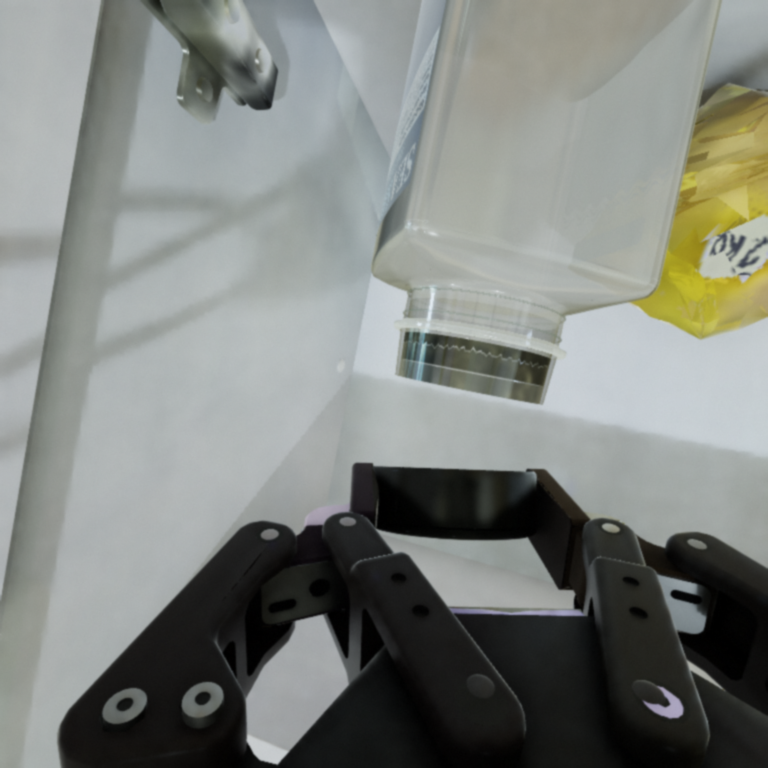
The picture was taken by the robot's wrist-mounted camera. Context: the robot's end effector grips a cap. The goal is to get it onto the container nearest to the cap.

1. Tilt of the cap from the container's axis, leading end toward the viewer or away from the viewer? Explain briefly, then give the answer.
Leading end at (451, 468)
10 mm back along its center line: (450, 499)
If it were straight, that would be at (445, 497)
The difference has a component of 1.3 px toward the viewer
At about 0.74 px/mm, that's 1.3 / 0.74 = 1.8 mm
Its back end leans asin(1.8 / 10) = 10° that way, so its leading end points away from the viewer
So: Away

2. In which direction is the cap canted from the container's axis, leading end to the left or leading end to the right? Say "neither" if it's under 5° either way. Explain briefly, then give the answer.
Leading end at (451, 468)
10 mm back along its center line: (450, 499)
If it were straight, that would be at (445, 497)
The difference has a component of 5.7 px to the right
At about 3.02 px/mm, that's 5.7 / 3.02 = 1.9 mm
Its back end leans asin(1.9 / 10) = 11° that way, so its leading end points to the left
So: Left

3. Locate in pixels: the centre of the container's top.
(467, 389)

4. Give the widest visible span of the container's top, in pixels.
151

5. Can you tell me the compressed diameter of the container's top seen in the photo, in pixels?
3

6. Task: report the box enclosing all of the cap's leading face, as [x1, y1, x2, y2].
[370, 465, 536, 471]

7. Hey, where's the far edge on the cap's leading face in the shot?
(453, 468)

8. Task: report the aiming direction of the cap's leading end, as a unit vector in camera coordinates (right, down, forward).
[0.04, -0.98, 0.17]

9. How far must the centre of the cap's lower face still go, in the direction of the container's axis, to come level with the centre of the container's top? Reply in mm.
27.5 mm

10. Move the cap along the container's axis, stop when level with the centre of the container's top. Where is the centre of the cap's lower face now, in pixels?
(467, 389)

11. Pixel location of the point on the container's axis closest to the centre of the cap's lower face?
(450, 470)
